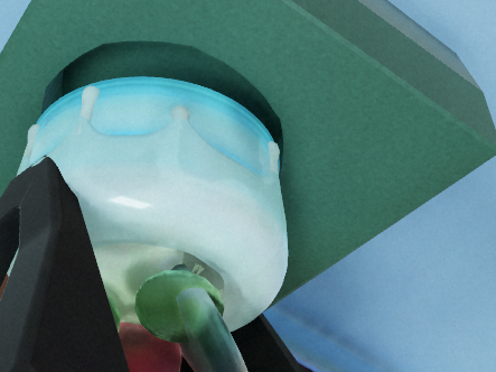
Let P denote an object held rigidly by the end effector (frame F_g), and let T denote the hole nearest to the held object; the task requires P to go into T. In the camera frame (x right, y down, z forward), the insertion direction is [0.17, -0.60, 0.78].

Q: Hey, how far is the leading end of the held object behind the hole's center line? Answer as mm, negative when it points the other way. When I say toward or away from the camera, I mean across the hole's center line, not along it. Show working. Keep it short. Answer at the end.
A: Leading end at [154, 166], hole at [159, 146]
Gap along the axis ≈ 8.8 mm
Pushed straight in, it lands at [160, 145]
Its miss has a component of 1.1 px toward the viewer
Scale that way ≈ 2.65 px/mm
Offset = 1.1 / 2.65 = 0.4 mm
Final answer: -0.4
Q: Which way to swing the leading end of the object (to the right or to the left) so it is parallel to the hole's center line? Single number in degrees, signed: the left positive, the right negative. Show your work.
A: Leading end at [154, 166]
50 mm back along its center line: [132, 350]
If it were straight, that would be at [105, 331]
The difference has a component of 31.9 px to the right
At about 4.77 px/mm, that's 31.9 / 4.77 = 6.7 mm
Its tail end leans asin(6.7 / 50) = 8° that way, so its leading end points to the left
Final answer: -8
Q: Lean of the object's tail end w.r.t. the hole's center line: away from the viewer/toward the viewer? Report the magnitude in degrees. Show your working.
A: If it were straight, the object would be seen about 45° from end-on
It's seen about 52° from end-on
Its tail end leans 52 - 45 = 7° away from the viewer, so its leading end points toward the viewer
Final answer: away, 7°
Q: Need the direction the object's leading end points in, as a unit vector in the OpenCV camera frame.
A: [0.06, -0.71, 0.70]
